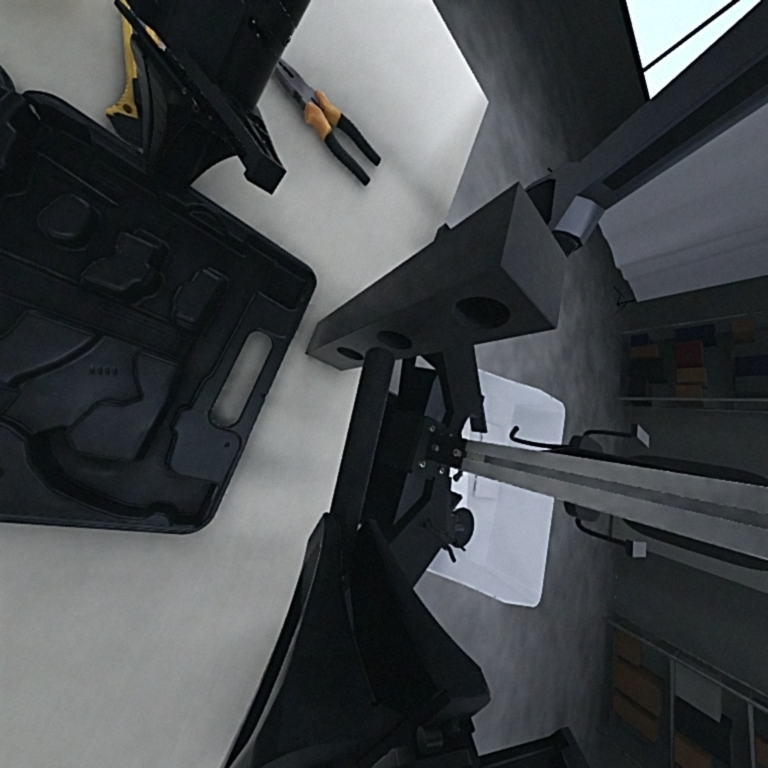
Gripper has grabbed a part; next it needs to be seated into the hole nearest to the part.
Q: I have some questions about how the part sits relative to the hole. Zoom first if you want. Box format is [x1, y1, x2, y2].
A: [290, 310, 440, 460]
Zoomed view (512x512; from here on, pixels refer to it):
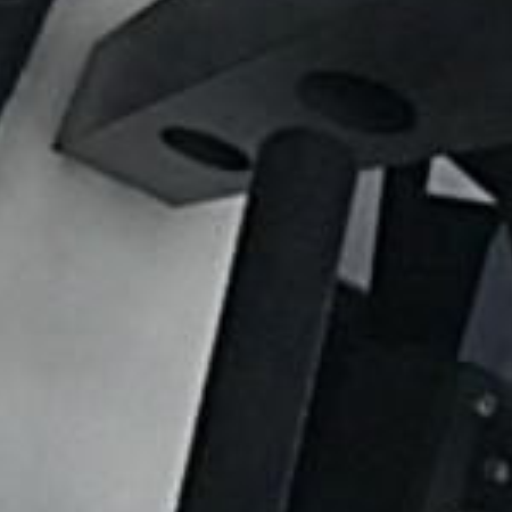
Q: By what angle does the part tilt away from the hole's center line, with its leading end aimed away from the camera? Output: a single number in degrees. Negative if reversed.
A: 14
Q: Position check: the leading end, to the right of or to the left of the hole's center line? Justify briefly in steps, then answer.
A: Leading end at [310, 154], hole at [356, 104]
Gap along the axis ≈ 13.1 mm
Pushed straight in, it lands at [327, 100]
Its miss has a component of 28.5 px to the left
Scale that way ≈ 4.61 px/mm
Offset = 28.5 / 4.61 = 6.2 mm
Final answer: left
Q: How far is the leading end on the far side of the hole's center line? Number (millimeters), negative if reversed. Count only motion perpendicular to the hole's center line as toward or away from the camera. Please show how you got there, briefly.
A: Leading end at [310, 154], hole at [356, 104]
Gap along the axis ≈ 13.1 mm
Pushed straight in, it lands at [327, 100]
Its miss has a component of 4.8 px further from the camera
Scale that way ≈ 1.9 px/mm
Offset = 4.8 / 1.9 = 2.5 mm
Final answer: 2.5
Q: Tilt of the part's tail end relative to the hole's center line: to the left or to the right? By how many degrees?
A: 5° right
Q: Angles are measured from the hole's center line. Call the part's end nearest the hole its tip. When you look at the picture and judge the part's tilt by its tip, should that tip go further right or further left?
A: The tip should go further right.
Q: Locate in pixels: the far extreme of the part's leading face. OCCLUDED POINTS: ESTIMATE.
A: [303, 181]
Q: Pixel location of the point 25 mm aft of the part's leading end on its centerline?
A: [287, 254]
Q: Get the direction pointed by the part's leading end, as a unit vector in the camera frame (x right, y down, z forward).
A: [0.18, -0.86, 0.47]
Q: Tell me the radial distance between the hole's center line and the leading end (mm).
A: 6.7
